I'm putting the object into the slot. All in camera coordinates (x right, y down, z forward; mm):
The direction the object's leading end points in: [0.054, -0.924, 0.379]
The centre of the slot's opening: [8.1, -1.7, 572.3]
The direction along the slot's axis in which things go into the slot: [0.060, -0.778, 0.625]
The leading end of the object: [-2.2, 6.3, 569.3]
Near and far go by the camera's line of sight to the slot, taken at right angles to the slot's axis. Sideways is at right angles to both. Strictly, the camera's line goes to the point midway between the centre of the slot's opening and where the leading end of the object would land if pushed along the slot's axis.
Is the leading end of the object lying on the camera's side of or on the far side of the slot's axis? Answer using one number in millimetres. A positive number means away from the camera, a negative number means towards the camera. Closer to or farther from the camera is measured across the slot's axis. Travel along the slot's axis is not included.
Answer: 3.1

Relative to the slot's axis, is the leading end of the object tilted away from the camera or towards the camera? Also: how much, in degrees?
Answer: towards, 16°

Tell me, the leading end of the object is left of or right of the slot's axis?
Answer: left

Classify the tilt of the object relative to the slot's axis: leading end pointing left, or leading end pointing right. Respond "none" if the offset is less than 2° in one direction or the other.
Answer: none
